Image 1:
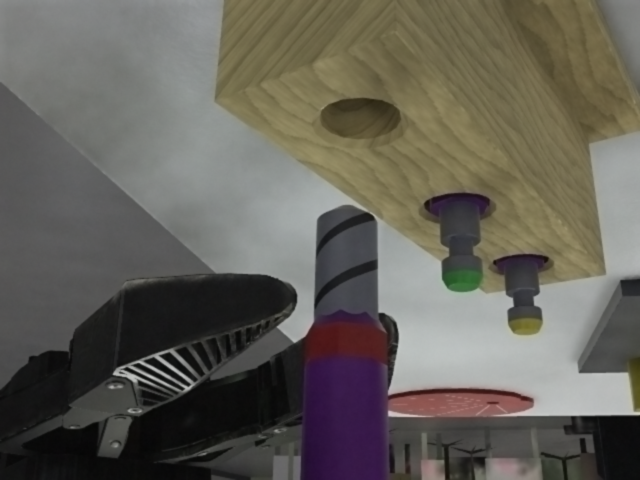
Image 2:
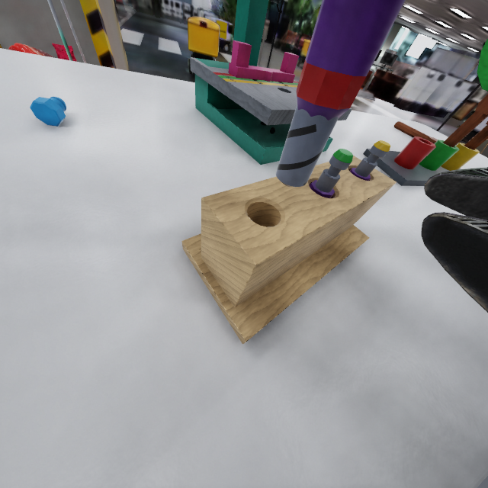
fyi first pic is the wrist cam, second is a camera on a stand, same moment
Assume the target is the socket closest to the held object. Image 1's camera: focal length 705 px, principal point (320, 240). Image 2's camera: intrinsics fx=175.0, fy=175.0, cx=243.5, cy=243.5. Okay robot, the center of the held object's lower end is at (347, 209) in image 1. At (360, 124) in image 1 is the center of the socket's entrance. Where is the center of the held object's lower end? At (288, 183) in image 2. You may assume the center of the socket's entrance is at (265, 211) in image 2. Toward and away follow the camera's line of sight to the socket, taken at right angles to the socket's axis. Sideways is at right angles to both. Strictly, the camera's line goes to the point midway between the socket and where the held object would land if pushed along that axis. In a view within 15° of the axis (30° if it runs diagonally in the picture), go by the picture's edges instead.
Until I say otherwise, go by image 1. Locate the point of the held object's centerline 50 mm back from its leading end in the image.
(344, 471)

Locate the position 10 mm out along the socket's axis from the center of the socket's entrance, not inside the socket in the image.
(359, 168)

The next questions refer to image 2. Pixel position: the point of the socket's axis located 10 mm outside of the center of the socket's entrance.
(272, 193)

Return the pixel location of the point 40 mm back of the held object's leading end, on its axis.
(356, 12)

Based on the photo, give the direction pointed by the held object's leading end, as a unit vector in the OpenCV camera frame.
[-0.14, 0.59, 0.79]

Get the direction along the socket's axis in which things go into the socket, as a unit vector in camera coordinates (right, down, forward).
[-0.20, 0.59, 0.78]

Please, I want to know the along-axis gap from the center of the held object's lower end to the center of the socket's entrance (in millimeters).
17.1 mm

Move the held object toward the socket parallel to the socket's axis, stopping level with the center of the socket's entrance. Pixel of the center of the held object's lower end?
(274, 215)

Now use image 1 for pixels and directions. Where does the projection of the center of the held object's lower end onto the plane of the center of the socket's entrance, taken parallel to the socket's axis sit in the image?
(348, 134)

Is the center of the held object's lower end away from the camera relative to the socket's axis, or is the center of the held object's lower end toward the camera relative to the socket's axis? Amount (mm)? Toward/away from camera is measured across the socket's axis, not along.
away, 3.9 mm

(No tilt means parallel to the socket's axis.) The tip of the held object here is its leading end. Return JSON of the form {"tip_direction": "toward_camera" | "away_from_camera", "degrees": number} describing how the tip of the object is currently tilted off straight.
{"tip_direction": "away_from_camera", "degrees": 3}

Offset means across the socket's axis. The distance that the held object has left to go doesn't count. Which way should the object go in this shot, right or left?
It should go right.

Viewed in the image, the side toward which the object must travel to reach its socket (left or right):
Right

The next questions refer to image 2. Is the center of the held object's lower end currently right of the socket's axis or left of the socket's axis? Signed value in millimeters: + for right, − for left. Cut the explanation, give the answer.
4.5

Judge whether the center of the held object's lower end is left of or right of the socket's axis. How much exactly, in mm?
right, 4.5 mm

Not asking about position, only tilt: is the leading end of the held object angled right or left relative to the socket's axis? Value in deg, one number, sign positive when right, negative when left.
3
